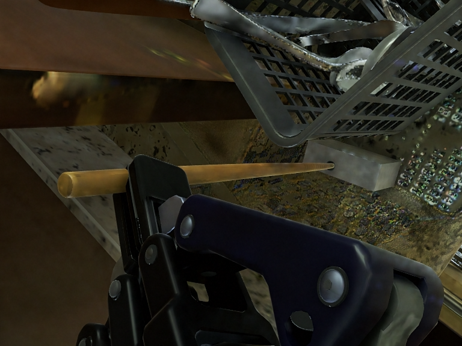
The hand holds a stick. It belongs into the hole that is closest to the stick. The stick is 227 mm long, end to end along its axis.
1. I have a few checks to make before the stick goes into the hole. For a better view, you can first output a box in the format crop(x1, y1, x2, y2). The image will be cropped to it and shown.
crop(280, 100, 380, 200)
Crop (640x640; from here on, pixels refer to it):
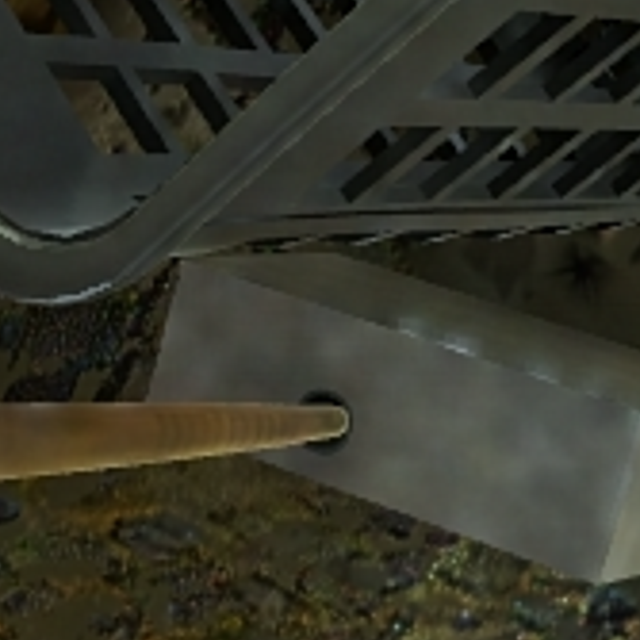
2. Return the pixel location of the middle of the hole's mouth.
[323, 422]
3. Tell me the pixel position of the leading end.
[335, 420]
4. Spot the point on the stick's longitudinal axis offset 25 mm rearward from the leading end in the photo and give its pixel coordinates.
[249, 427]
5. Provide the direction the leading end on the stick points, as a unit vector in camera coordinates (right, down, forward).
[0.53, -0.04, 0.84]
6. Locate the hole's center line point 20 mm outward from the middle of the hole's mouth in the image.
[236, 432]
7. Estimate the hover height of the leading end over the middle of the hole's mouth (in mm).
1.2
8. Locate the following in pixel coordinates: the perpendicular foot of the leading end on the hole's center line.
[317, 422]
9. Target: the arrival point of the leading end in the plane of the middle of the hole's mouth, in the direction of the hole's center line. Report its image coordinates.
[340, 420]
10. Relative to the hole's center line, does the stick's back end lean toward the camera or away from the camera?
toward
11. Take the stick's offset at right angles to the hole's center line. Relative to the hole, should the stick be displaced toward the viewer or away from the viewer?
Away from the viewer
